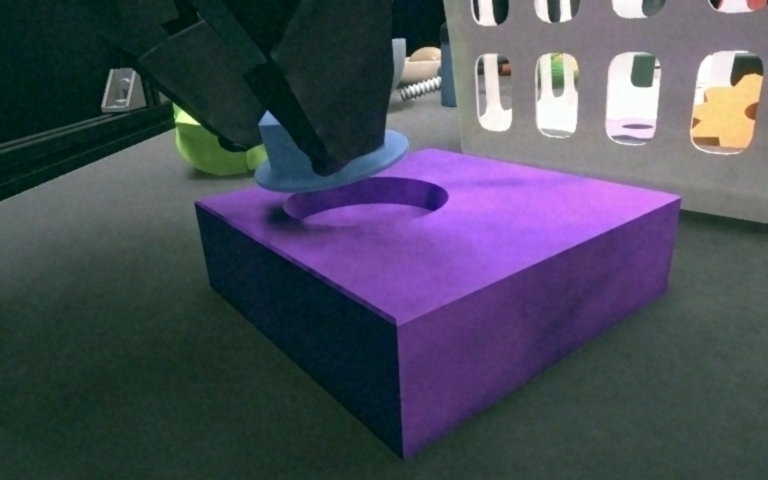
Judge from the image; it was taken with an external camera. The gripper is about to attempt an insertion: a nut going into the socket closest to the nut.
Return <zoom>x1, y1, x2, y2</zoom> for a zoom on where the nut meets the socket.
<zoom>140, 0, 550, 410</zoom>
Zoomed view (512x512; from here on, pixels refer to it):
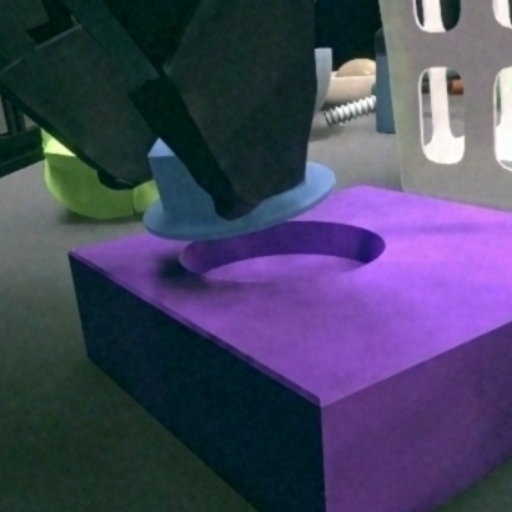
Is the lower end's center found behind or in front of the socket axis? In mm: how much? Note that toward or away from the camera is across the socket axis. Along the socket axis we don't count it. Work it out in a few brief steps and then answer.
Lower end at (240, 202), socket at (282, 247)
Gap along the axis ≈ 10.5 mm
Pushed straight in, it lands at (245, 259)
Its miss has a component of 9.0 px toward the viewer
Scale that way ≈ 1.6 px/mm
Offset = 9.0 / 1.6 = 5.6 mm
=> in front, 5.6 mm
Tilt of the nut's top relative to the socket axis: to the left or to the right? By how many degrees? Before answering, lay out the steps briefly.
Lower end at (240, 202)
10 mm back along its center line: (226, 146)
If it were straight, that would be at (235, 143)
The difference has a component of 8.7 px to the left
At about 5.96 px/mm, that's 8.7 / 5.96 = 1.5 mm
Its top leans asin(1.5 / 10) = 9° that way, so its lower end points to the right
=> left, 9°
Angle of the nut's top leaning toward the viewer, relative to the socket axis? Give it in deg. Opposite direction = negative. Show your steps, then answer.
If it were straight, the nut would be seen about 77° from end-on
It's seen about 72° from end-on
Its top leans 77 - 72 = 5° toward the viewer, so its lower end points away from the viewer
=> 5
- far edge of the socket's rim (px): (278, 221)
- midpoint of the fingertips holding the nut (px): (216, 186)
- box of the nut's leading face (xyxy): [145, 169, 336, 243]
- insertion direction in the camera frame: [0.05, 0.93, 0.37]
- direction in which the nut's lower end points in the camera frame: [0.19, 0.87, 0.46]
